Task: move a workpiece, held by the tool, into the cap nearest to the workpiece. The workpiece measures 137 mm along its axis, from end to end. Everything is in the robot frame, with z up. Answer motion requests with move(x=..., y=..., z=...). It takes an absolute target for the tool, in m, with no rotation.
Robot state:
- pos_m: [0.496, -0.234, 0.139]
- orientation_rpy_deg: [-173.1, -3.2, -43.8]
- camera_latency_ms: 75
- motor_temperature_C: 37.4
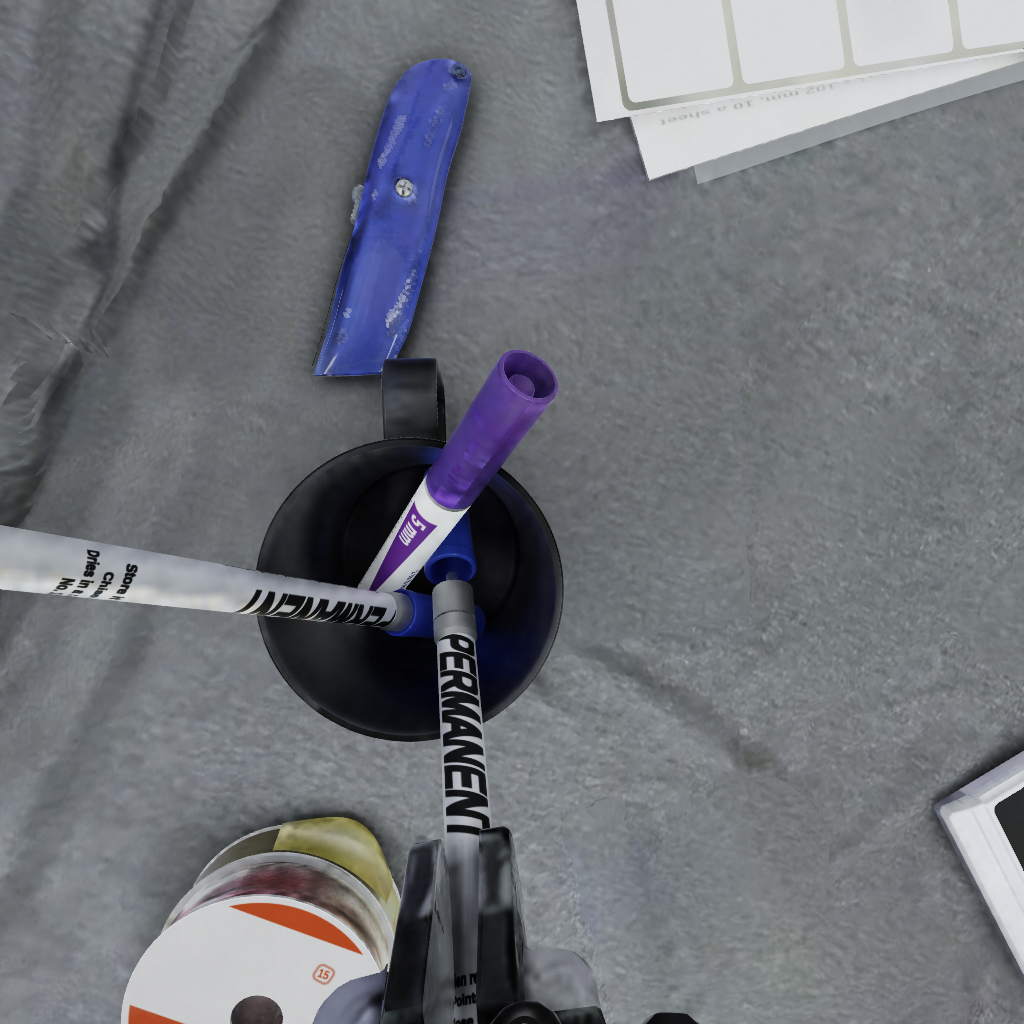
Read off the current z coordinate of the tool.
0.139
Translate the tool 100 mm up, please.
move(x=0.496, y=-0.234, z=0.239)
